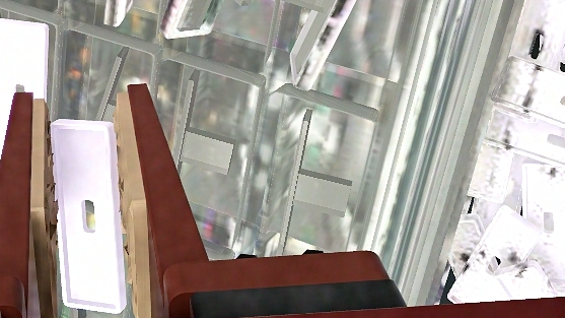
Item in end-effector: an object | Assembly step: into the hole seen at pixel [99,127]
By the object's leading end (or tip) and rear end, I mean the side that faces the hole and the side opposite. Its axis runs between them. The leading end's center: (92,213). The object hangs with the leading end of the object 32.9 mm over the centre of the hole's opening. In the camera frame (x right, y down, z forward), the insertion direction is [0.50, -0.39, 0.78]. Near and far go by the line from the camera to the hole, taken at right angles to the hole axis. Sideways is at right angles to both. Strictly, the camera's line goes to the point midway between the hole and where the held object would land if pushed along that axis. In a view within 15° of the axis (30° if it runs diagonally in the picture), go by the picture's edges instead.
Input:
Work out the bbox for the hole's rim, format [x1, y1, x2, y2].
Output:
[51, 27, 153, 221]
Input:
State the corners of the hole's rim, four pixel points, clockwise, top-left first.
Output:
(62,27), (153,55), (133,221), (51,190)
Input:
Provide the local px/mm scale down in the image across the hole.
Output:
4.6
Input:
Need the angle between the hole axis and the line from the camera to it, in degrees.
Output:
39
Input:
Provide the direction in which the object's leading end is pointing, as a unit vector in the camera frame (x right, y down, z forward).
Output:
[0.44, -0.24, 0.86]
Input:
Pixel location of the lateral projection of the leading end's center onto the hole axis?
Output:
(18,197)
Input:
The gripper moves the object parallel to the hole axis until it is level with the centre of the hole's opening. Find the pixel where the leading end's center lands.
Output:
(166,138)
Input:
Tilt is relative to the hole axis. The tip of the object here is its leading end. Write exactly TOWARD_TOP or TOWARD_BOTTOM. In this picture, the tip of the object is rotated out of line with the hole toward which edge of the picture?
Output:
TOWARD_BOTTOM
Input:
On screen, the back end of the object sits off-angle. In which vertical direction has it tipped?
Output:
Up
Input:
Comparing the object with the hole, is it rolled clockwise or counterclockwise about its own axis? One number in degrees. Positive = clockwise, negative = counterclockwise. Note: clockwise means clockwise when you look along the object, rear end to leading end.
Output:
-14
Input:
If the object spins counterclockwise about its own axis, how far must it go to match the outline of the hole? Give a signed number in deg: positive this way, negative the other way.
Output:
-14
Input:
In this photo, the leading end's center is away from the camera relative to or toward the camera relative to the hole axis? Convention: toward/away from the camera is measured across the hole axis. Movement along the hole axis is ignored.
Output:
toward
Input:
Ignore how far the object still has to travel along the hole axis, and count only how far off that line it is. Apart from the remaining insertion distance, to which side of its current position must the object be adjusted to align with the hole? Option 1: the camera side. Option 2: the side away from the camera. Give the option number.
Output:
2
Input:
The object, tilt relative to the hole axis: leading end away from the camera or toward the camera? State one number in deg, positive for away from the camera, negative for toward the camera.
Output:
10
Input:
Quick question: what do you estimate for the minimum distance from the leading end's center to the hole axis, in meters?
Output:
0.0161
